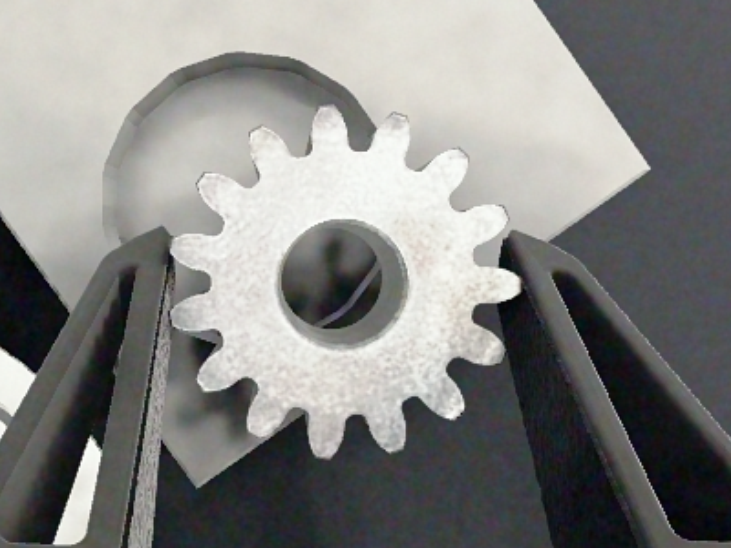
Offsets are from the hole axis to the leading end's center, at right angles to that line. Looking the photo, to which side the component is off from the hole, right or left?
Right

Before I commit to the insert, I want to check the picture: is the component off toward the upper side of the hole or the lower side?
It's off toward the lower side in the picture.

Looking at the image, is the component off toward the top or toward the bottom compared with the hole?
It's off toward the bottom of the image.
